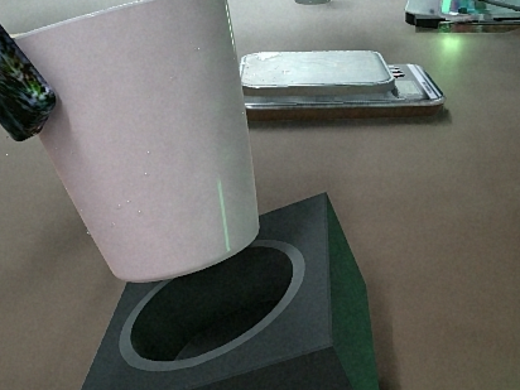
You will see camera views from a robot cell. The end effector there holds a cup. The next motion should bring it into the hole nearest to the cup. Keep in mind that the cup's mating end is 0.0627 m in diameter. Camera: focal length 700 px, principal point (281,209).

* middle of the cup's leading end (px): (188,252)
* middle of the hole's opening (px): (211,299)
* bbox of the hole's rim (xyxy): [130, 246, 292, 361]
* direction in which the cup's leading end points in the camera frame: [0.26, 0.93, 0.25]
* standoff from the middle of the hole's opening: 18.2 mm
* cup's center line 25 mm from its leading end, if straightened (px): (156,194)
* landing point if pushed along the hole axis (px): (209,292)
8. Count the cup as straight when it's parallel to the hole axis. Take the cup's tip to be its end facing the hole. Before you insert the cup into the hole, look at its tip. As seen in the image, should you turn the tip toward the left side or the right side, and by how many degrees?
The right side, 10 degrees
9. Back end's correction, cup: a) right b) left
b
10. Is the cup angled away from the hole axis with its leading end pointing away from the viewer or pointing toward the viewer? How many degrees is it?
7° toward
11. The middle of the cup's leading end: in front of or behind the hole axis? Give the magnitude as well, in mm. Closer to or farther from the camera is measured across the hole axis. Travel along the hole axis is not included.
5.2 mm behind
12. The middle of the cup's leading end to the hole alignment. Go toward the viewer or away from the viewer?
toward
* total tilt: 13°
